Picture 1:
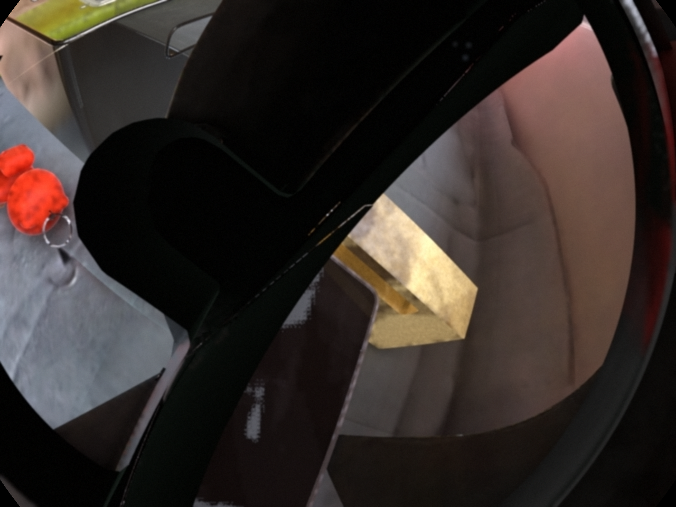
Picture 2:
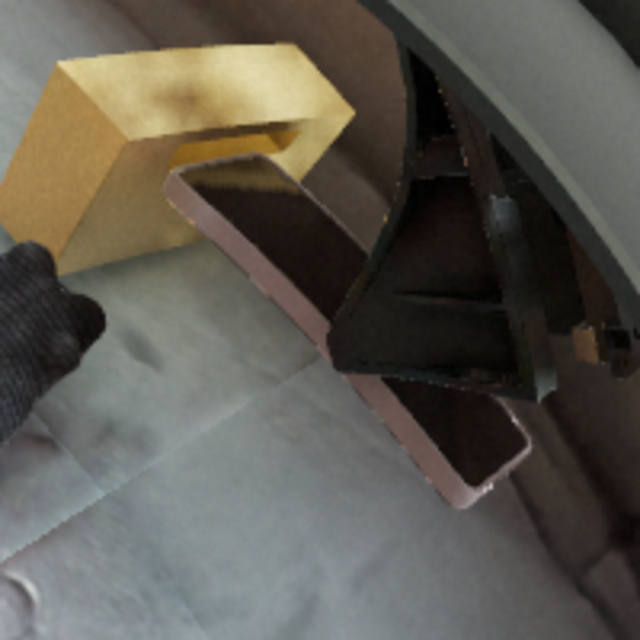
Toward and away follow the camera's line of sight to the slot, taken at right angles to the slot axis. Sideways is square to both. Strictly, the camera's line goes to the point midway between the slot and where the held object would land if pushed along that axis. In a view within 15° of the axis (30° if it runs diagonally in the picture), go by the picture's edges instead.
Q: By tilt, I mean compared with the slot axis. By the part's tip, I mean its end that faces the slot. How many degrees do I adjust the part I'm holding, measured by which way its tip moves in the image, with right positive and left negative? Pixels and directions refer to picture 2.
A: 11°
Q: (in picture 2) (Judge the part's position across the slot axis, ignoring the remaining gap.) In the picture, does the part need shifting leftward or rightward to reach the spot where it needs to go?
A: It needs shifting rightward.
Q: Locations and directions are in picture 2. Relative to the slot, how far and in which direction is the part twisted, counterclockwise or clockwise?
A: It's twisted 6° clockwise.
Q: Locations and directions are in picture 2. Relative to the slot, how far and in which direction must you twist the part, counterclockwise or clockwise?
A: Twist it 6° counterclockwise.
